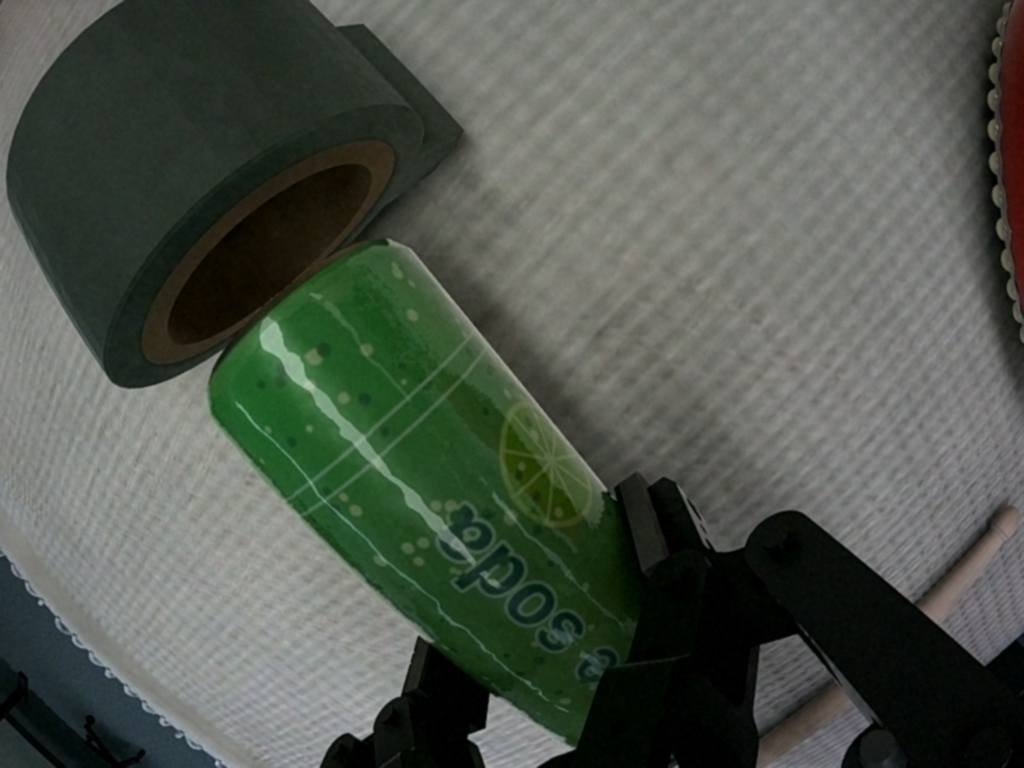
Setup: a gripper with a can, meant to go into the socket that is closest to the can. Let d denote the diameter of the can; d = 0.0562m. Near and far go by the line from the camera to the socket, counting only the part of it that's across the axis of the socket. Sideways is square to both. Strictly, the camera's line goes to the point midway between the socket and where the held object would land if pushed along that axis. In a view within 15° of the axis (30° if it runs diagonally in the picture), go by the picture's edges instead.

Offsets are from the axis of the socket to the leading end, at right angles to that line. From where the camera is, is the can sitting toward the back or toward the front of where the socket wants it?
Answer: front
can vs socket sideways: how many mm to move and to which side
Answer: 4.1 mm, right
